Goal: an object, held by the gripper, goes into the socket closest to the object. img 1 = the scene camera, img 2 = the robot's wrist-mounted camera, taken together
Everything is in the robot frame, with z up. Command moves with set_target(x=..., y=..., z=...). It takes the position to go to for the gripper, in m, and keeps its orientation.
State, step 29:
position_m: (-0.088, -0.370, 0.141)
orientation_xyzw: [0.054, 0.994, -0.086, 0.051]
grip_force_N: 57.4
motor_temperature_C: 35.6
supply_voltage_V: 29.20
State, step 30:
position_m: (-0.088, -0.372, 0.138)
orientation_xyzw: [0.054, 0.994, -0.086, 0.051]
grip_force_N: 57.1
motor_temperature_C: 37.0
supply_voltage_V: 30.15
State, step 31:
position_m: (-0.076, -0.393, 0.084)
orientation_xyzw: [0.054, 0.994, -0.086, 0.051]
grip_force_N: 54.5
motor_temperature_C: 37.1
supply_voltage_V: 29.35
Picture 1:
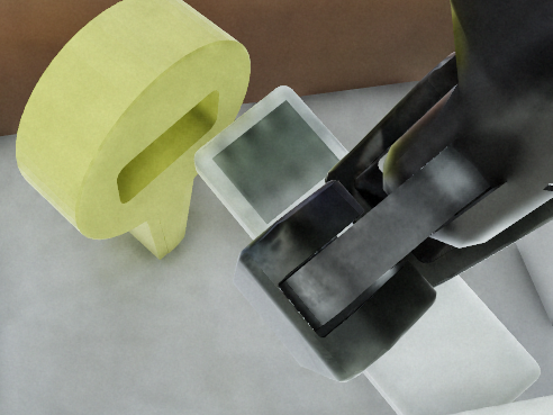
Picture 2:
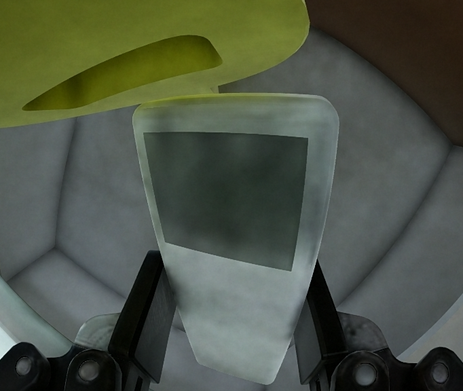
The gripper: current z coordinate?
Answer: 0.084
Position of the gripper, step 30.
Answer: (-0.088, -0.372, 0.138)
